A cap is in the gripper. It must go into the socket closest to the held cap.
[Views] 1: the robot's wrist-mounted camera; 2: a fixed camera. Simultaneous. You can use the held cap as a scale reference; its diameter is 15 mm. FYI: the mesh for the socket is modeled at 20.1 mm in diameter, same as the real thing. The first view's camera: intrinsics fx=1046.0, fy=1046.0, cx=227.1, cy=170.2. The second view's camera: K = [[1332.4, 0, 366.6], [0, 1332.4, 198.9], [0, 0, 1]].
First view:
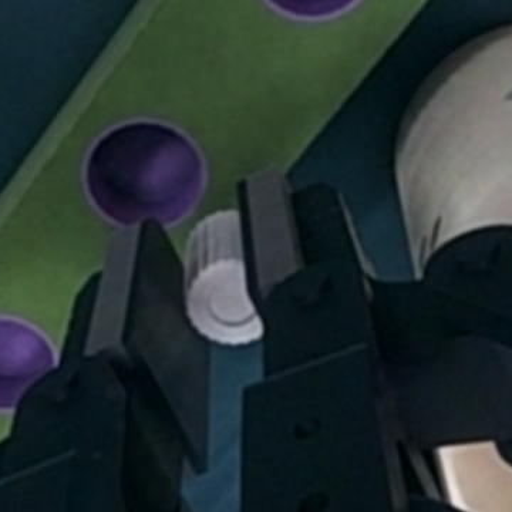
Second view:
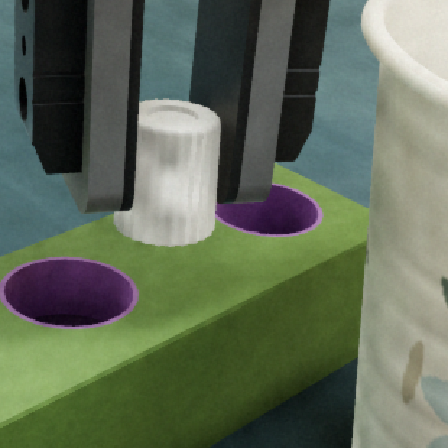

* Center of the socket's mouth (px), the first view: [144, 176]
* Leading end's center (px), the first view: [231, 251]
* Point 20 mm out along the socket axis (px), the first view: [140, 229]
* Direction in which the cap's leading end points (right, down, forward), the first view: [-0.01, -0.35, 0.94]
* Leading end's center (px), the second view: [163, 225]
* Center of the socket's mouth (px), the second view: [69, 291]
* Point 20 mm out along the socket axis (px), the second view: [76, 180]
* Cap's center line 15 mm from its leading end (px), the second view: [171, 133]
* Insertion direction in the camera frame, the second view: [-0.16, 0.88, 0.45]
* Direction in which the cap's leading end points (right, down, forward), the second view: [-0.13, 0.91, 0.39]
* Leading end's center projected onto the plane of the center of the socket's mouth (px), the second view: [154, 323]
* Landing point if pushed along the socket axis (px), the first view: [227, 204]
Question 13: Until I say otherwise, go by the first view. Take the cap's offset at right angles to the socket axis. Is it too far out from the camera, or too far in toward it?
Too far out from the camera, 5.5 mm.
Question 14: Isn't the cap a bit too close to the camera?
No
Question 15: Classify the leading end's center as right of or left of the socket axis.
Right
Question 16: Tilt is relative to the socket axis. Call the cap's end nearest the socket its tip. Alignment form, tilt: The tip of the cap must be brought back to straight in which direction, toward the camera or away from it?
The tip must be brought back 4° toward the camera.
